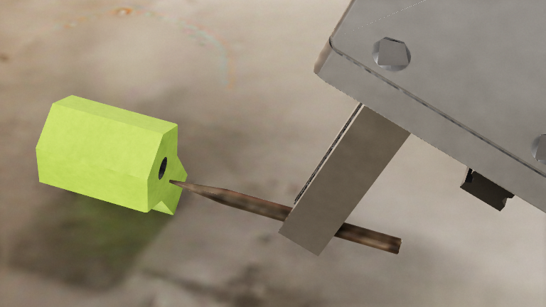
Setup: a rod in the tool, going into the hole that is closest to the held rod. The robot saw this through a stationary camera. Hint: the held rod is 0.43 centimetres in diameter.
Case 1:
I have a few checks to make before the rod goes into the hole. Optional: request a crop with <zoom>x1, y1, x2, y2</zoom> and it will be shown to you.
<zoom>120, 110, 270, 260</zoom>
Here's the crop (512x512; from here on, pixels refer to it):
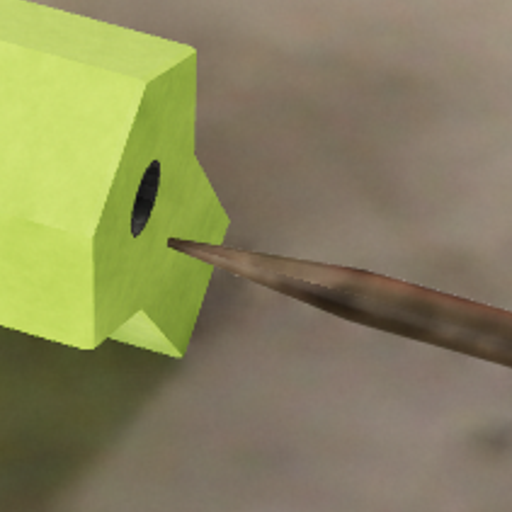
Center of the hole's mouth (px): [145, 198]
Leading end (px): [168, 241]
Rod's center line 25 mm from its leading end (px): [463, 326]
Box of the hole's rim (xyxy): [132, 164, 158, 231]
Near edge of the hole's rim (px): [137, 195]
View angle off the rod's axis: 75°
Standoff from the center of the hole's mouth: 3 mm
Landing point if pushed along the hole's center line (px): [135, 232]
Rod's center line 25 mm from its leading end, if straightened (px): [464, 326]
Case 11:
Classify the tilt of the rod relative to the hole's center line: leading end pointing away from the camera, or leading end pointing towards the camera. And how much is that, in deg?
Away, 1°
